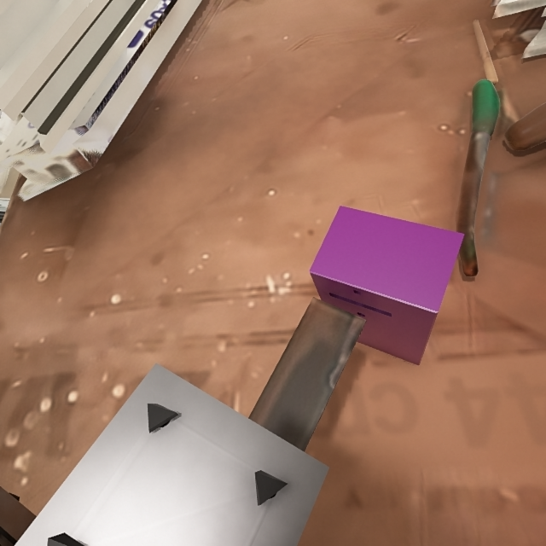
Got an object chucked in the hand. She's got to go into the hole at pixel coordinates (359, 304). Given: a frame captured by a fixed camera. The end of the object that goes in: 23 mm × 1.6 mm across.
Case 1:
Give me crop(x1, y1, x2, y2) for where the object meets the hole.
crop(200, 260, 450, 510)
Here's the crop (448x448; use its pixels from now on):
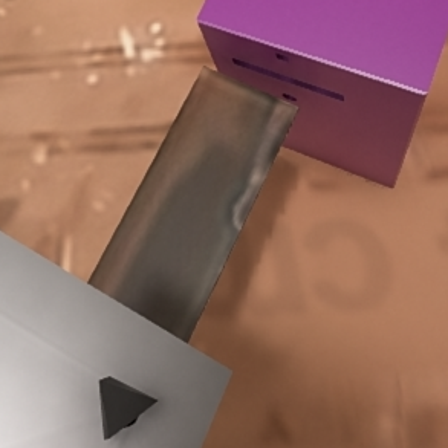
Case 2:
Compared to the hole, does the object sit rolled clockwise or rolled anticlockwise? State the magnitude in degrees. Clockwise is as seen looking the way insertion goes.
4° clockwise
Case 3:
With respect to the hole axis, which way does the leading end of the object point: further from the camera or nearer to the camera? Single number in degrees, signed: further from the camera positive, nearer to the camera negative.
1
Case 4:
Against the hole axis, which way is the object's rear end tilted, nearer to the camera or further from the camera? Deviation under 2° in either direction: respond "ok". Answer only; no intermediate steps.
ok
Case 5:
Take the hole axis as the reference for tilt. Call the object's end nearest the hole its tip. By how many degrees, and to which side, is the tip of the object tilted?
3° to the right
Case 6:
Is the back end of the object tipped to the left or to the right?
left
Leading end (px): [250, 86]
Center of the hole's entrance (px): [286, 79]
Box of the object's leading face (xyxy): [204, 65, 298, 108]
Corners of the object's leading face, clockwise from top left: [204, 65], [298, 106], [298, 108], [205, 68]
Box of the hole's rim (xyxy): [231, 57, 344, 101]
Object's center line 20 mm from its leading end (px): [209, 167]
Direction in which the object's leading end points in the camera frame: [0.48, -0.82, 0.30]
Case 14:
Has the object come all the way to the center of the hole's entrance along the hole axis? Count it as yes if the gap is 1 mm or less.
No
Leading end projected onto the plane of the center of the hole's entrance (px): [256, 71]
